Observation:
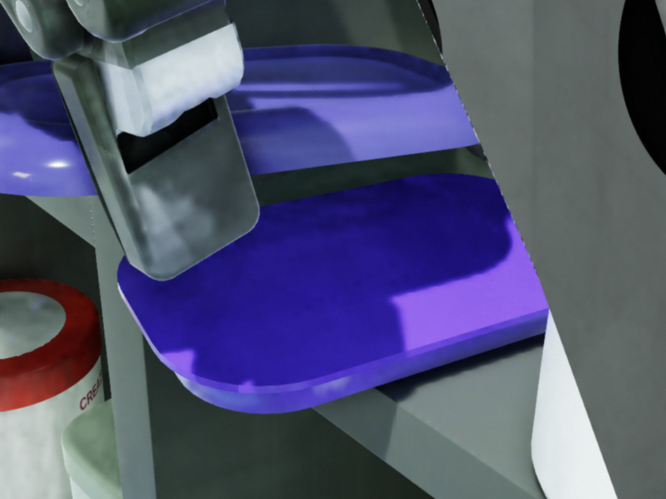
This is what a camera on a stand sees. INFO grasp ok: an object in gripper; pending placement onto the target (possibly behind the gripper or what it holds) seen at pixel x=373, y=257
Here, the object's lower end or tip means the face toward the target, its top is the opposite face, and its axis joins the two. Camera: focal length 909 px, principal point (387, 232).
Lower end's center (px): (230, 119)
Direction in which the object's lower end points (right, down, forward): [-0.05, 0.93, 0.37]
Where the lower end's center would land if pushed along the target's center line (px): (235, 270)

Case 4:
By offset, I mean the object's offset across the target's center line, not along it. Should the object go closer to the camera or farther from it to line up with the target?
Farther

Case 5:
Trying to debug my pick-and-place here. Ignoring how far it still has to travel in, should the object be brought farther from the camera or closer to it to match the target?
Farther

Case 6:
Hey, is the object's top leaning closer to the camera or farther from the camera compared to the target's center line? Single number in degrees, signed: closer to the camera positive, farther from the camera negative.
-6

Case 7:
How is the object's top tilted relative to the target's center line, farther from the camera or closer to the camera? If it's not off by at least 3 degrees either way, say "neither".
Farther
